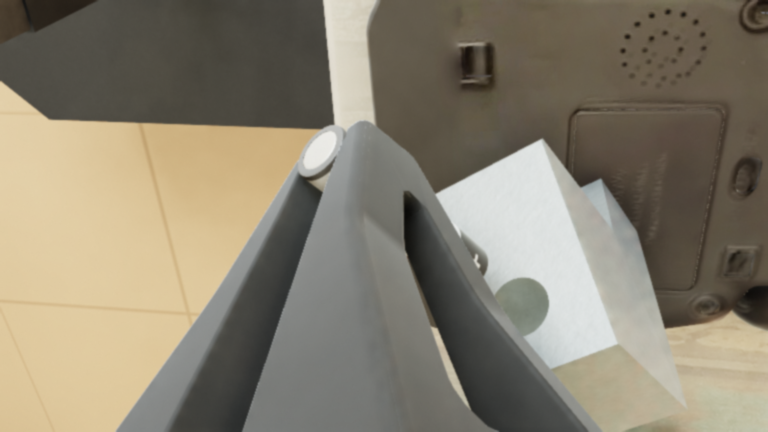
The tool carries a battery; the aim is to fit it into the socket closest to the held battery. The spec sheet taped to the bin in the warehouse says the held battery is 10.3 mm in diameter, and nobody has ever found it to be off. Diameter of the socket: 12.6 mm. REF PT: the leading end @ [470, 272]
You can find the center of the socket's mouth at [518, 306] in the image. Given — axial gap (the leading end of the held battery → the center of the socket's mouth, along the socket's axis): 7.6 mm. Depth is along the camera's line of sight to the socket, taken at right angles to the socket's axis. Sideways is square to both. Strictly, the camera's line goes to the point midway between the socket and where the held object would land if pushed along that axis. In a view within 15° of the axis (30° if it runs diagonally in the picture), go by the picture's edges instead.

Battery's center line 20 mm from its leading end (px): [410, 223]
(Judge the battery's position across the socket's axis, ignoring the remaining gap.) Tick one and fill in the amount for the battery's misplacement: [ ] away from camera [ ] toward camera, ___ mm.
Away from camera, 9 mm
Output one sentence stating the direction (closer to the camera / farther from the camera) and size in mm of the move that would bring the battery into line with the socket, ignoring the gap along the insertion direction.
Move it 9 mm closer to the camera.
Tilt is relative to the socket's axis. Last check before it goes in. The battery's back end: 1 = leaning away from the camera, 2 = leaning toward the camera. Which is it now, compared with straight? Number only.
1
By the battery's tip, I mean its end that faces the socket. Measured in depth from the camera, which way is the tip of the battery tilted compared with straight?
Toward the camera
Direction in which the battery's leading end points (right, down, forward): [0.63, 0.50, 0.60]
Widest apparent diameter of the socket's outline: 63 px
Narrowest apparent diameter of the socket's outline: 55 px
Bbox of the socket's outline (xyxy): [490, 277, 548, 337]
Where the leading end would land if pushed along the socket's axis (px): [488, 285]
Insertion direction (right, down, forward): [0.56, 0.43, 0.71]
